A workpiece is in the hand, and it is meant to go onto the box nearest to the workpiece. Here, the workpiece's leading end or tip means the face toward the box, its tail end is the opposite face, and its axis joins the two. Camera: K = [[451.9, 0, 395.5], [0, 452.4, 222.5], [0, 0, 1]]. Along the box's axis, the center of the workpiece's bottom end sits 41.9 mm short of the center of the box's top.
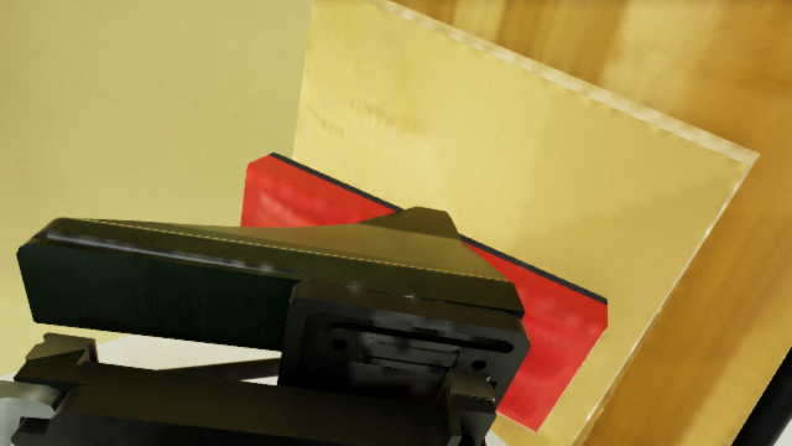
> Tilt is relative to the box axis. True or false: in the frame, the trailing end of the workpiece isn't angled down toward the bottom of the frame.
False

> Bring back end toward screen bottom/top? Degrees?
Toward screen top, 18°

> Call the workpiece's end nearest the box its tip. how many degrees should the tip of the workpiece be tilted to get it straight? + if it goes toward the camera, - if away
+12°

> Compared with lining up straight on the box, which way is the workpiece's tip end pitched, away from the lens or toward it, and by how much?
Away from the lens, 12°

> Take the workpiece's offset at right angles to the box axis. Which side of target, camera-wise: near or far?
Near.

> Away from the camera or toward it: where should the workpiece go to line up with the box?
Away from it

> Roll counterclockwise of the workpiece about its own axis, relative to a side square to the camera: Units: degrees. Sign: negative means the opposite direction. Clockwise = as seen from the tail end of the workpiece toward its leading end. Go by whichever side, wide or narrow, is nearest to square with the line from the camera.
13
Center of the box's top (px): [420, 207]
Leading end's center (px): [410, 270]
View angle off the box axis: 39 deg
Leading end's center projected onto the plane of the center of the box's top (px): [463, 249]
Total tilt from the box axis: 21 deg
